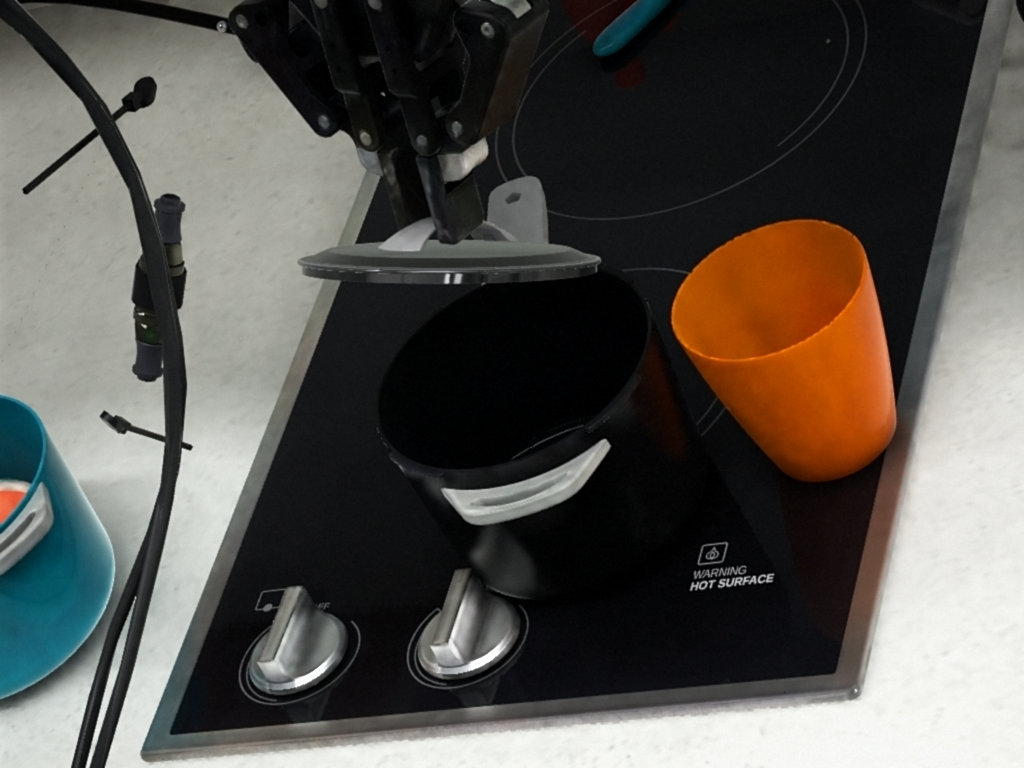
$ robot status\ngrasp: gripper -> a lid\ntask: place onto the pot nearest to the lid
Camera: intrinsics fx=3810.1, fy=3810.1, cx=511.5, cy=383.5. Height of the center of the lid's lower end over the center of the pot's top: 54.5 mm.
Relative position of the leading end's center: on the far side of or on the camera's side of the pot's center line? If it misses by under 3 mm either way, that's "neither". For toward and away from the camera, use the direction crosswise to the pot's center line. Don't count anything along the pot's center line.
camera's side
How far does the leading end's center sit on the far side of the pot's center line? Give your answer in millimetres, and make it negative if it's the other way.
-4
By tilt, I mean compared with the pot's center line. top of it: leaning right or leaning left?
right
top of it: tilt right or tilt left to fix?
left
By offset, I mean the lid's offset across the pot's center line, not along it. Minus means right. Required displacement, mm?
-5 mm
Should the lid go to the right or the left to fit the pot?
It should go to the right.
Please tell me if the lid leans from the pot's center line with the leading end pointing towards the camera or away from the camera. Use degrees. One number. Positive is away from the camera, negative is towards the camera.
-30
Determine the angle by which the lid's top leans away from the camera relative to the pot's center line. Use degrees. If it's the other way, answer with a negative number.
30
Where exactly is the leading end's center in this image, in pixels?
(449, 271)
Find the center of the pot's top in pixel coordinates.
(511, 365)
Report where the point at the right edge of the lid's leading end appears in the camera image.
(596, 270)
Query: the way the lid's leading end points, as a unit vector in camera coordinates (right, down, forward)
[0.00, 0.99, 0.11]
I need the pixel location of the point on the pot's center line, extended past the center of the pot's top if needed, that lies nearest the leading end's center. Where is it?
(457, 260)
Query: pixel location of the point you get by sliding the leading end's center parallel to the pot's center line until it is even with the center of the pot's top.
(503, 376)
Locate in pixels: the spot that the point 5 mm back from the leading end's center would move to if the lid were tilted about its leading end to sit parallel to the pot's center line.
(444, 262)
